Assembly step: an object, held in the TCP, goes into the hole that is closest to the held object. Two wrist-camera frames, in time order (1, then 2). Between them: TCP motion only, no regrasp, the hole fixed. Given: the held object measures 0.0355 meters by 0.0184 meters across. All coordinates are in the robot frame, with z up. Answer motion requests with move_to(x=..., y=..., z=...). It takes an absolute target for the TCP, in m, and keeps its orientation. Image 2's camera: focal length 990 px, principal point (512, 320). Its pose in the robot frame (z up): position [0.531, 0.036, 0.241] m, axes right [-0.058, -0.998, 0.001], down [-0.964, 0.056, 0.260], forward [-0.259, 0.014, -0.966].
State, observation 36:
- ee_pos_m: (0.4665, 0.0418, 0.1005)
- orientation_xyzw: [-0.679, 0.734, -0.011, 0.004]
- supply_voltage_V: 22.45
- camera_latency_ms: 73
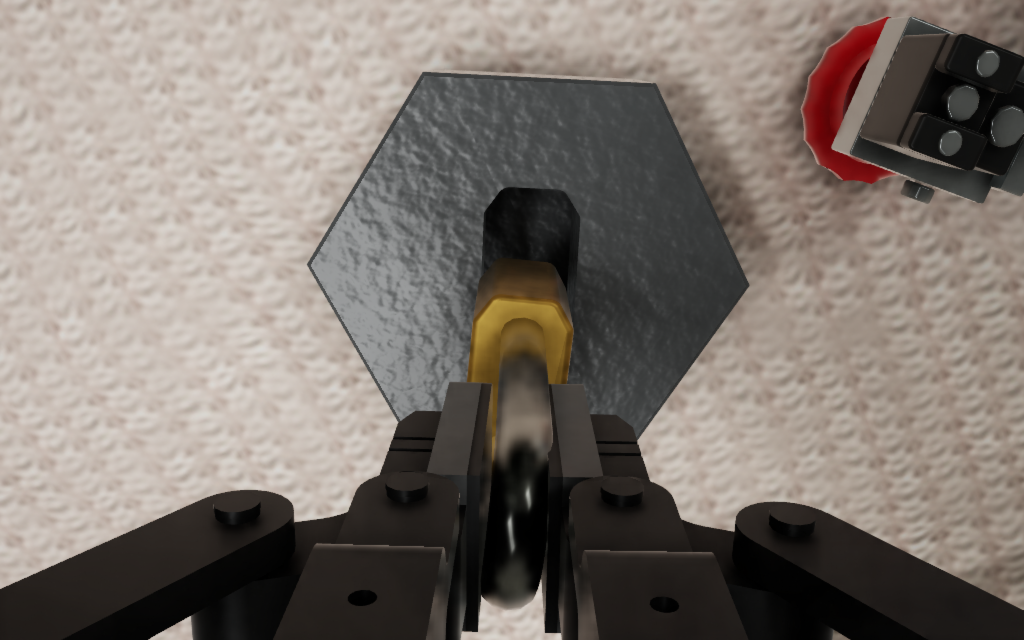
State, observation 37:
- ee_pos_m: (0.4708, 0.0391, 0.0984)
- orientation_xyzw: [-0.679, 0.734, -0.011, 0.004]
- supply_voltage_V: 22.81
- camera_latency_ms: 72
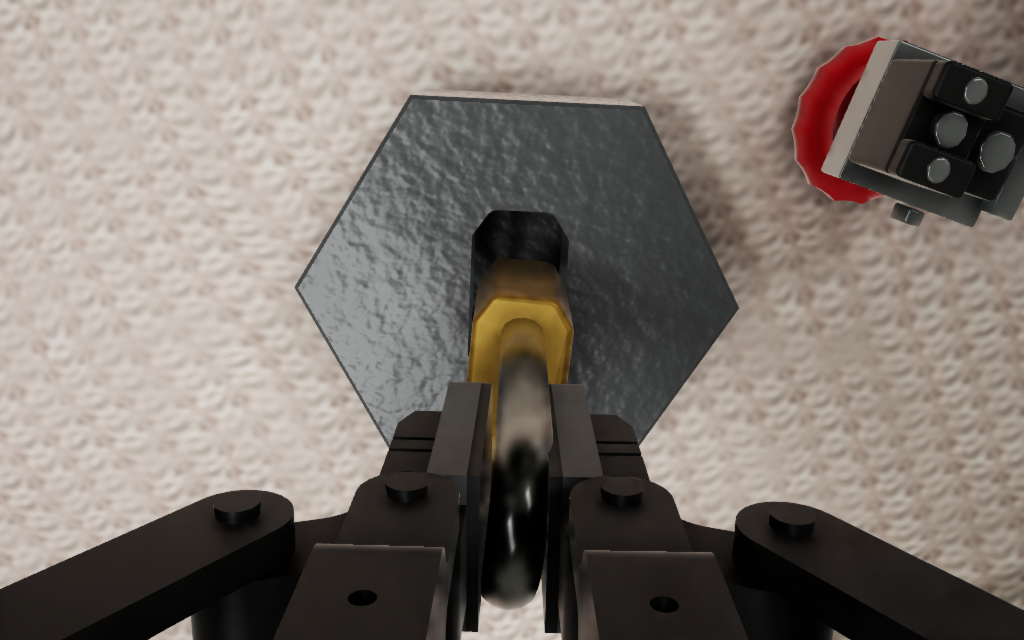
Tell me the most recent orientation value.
[-0.679, 0.734, -0.011, 0.004]
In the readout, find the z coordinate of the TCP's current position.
0.0984 m
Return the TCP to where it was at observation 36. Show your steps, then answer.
Now at (0.4708, 0.0391, 0.0984)
Move by (-0.0043, 0.0027, 0.0021)
x: 0.4708 - 0.0043 = 0.4665
y: 0.0391 + 0.0027 = 0.0418
z: 0.0984 + 0.0021 = 0.1005
Answer: move_to(x=0.4665, y=0.0418, z=0.1005)
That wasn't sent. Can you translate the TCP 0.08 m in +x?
move_to(x=0.5508, y=0.0391, z=0.0984)
